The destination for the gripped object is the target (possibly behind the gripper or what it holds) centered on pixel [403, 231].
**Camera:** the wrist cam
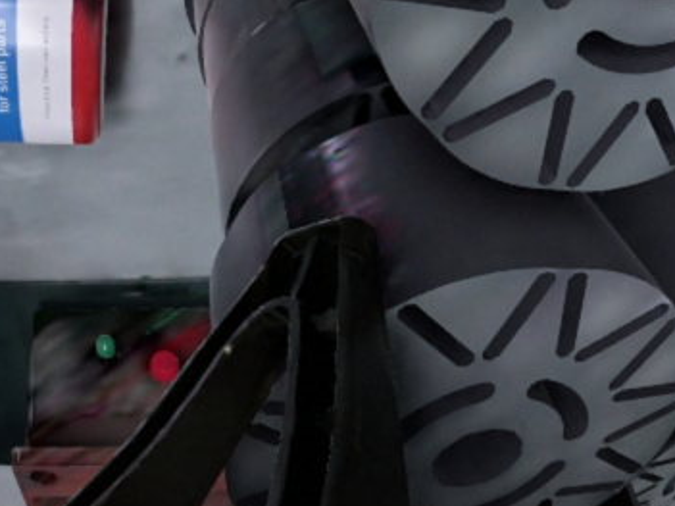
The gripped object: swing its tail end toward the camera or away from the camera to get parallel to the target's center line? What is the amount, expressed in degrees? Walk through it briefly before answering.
If it were straight, the gripped object would be seen about 50° from end-on
It's seen about 44° from end-on
Its tail end leans 50 - 44 = 6° toward the camera, so its leading end points away from the camera
Answer: away, 6°
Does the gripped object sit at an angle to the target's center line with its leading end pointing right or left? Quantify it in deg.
0°
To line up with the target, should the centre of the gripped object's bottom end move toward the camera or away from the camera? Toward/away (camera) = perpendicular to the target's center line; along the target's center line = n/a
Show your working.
Leading end at (409, 289), target at (403, 231)
Gap along the axis ≈ 17.7 mm
Pushed straight on, it lands at (385, 228)
Its miss has a component of 10.2 px toward the camera
Scale that way ≈ 3.37 px/mm
Offset = 10.2 / 3.37 = 3.0 mm
Answer: away
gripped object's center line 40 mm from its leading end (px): (476, 456)
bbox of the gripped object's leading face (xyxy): [209, 113, 588, 417]
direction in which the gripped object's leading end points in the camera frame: [-0.27, -0.49, 0.83]
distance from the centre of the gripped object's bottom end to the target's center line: 4.4 mm
